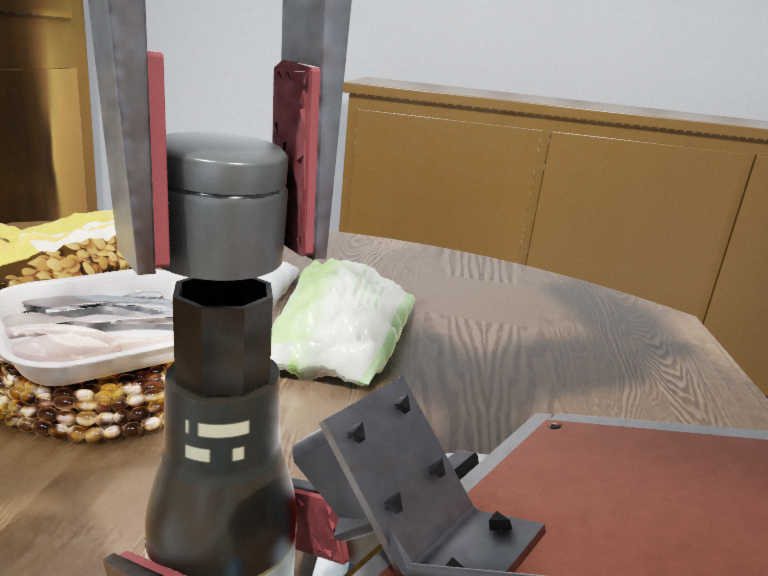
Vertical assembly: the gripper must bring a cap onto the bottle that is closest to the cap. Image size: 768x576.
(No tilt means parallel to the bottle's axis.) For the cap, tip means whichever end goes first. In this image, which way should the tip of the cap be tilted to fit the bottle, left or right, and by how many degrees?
Right, 2 degrees
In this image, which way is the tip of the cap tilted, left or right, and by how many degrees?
Left, 2 degrees
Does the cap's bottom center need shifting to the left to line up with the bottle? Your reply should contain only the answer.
no
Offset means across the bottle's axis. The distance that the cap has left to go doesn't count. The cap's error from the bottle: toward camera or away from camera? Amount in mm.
Toward camera, 2.6 mm.
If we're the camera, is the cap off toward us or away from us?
toward us
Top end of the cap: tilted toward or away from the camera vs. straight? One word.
toward
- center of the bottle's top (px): (223, 289)
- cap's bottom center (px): (218, 255)
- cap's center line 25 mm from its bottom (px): (221, 152)
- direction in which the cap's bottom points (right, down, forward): [-0.14, 0.91, 0.39]
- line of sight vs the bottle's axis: 68°
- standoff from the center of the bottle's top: 10.0 mm
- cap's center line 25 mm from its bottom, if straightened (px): (218, 151)
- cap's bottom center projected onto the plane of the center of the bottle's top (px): (218, 292)
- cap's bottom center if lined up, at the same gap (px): (224, 251)
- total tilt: 3°
